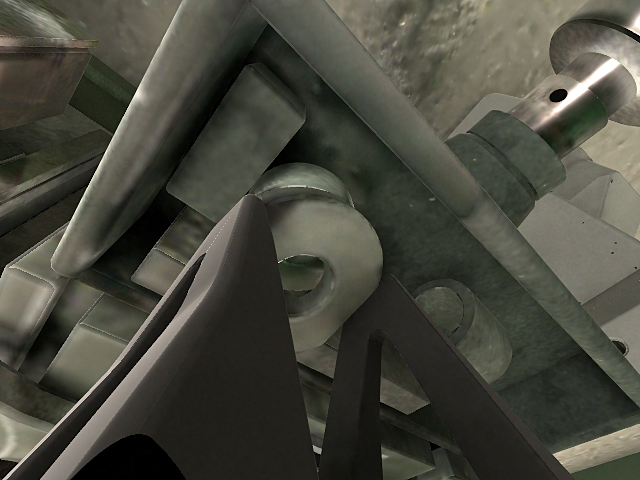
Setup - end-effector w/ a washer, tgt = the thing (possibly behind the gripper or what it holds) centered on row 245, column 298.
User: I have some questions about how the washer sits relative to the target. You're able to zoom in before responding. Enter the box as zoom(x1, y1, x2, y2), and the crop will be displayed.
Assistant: zoom(150, 100, 440, 390)
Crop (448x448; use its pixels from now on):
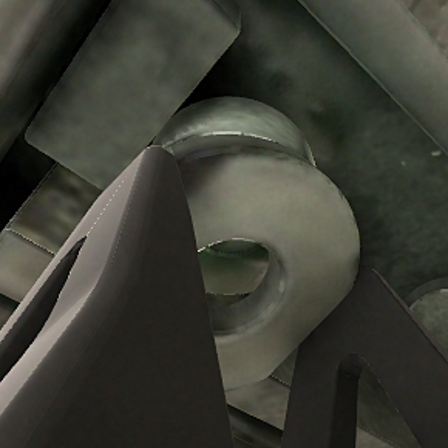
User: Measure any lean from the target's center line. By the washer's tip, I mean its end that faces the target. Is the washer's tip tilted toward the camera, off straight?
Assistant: No.
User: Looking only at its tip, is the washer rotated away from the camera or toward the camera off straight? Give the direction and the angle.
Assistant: Away from the camera, 7°
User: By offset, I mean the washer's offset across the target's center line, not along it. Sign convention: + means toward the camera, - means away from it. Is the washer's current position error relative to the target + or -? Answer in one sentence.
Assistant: The error is +.
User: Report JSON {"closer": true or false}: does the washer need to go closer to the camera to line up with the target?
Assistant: {"closer": false}
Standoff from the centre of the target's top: 16 mm
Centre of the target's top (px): (229, 224)
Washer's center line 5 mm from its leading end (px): (226, 281)
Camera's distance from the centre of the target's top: 9.1 cm
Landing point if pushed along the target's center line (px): (223, 212)
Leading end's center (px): (219, 265)
